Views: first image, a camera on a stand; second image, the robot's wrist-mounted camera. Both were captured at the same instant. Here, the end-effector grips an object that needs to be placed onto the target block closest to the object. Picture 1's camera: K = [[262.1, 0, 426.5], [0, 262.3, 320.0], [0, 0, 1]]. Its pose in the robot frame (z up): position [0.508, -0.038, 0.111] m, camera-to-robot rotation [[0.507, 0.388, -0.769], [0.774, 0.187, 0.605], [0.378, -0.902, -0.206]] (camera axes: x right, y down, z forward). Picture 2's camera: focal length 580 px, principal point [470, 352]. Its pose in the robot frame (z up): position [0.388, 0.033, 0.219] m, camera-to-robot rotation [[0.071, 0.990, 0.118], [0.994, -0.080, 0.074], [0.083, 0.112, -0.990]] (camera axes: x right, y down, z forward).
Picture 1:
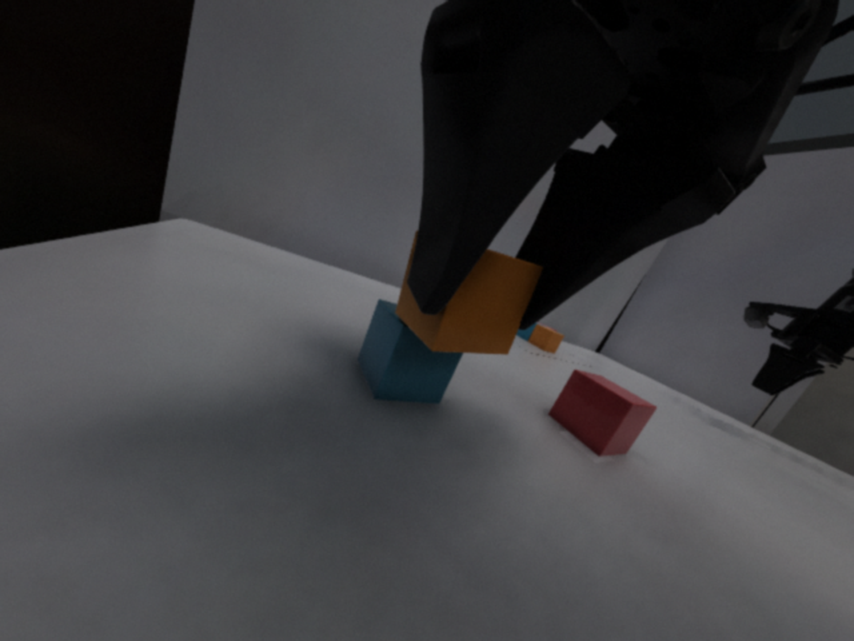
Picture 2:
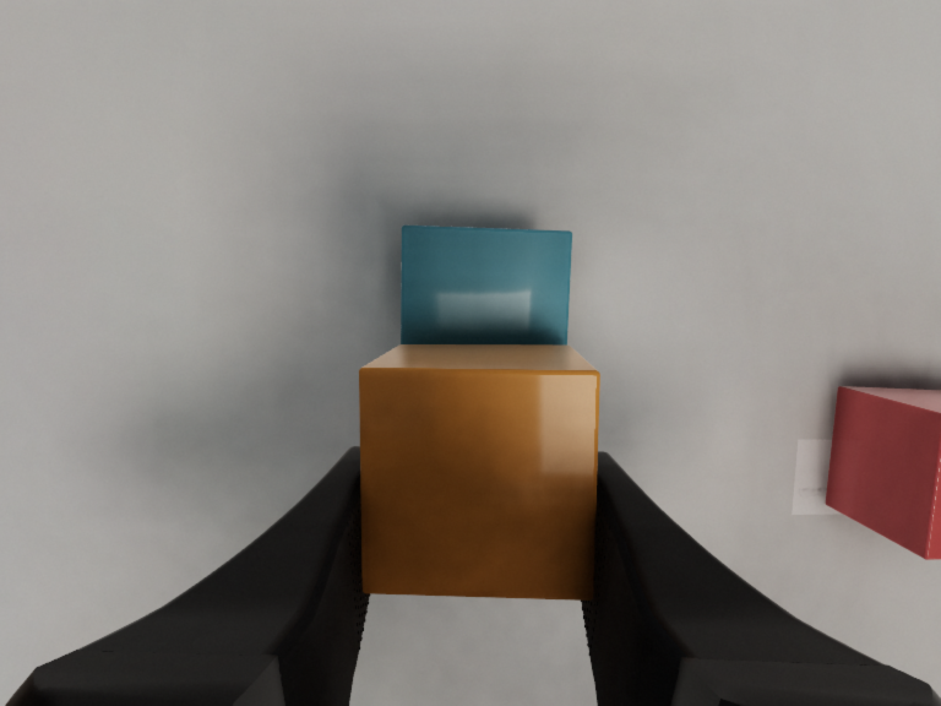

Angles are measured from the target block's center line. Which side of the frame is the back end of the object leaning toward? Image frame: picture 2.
Left

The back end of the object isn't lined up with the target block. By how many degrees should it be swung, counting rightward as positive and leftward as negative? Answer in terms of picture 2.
+8°

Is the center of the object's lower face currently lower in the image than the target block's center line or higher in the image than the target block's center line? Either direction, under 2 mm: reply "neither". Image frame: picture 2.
lower

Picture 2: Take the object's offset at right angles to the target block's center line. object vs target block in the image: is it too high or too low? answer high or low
low

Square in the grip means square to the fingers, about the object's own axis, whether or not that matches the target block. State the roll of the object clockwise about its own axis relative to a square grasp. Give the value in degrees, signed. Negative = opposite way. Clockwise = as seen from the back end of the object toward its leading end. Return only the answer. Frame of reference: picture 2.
-1
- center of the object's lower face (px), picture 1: [448, 333]
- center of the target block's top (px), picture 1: [422, 319]
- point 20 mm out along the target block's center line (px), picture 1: [436, 285]
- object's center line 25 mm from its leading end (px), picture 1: [465, 281]
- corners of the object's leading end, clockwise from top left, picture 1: [394, 312], [459, 320], [508, 355], [431, 352]
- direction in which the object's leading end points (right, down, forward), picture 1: [-0.27, 0.92, 0.28]
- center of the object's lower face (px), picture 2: [483, 428]
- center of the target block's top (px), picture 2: [485, 313]
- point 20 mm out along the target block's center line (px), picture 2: [496, 318]
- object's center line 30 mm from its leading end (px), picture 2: [478, 468]
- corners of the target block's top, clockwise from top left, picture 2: [400, 223], [574, 229], [566, 398], [398, 396]
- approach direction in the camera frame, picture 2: [-0.08, -0.11, 0.99]
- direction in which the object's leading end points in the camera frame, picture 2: [0.05, -0.12, 0.99]
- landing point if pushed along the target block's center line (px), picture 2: [481, 424]
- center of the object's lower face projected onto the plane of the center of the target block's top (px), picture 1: [445, 339]
